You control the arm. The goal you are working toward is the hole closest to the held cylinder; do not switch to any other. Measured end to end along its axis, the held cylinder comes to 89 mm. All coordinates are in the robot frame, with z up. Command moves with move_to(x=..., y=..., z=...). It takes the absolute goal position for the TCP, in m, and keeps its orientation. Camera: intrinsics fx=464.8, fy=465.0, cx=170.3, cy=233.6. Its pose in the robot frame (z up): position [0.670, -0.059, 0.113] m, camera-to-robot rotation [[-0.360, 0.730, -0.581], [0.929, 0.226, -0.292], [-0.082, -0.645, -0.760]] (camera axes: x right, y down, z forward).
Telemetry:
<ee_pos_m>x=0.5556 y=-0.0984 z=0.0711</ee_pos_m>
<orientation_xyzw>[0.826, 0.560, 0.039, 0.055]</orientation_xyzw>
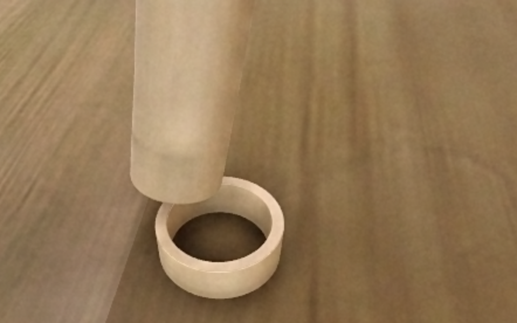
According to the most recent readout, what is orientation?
[0.826, 0.560, 0.039, 0.055]

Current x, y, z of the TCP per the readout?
x=0.5556 y=-0.0984 z=0.0711

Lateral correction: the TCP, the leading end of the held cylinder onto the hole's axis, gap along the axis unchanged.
move_to(x=0.5631, y=-0.0817, z=0.0711)
